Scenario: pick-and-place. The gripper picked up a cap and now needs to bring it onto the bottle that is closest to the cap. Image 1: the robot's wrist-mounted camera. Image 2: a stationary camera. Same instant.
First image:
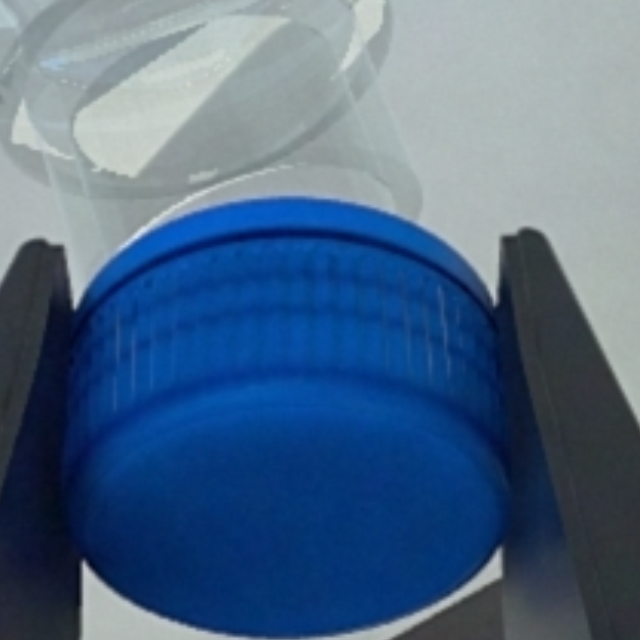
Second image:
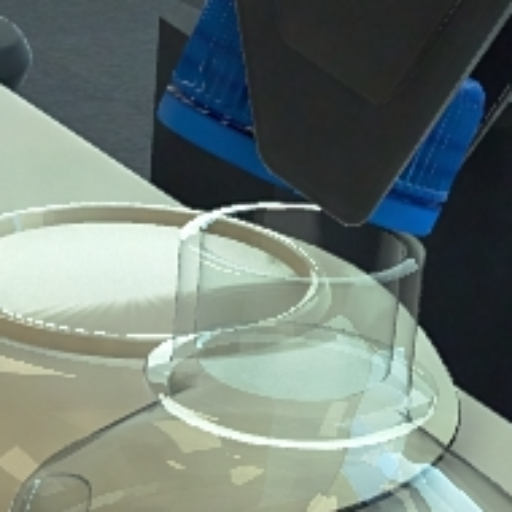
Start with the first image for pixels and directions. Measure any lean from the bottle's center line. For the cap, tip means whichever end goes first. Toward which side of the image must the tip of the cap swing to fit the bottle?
Left
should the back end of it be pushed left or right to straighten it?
right
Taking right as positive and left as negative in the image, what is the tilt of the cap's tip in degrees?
13°
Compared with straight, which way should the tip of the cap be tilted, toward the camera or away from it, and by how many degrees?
Toward the camera, 18°
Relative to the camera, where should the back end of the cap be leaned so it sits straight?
Away from the camera
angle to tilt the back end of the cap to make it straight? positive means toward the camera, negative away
-18°
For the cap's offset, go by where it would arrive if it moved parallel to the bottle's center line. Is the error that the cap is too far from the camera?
Yes
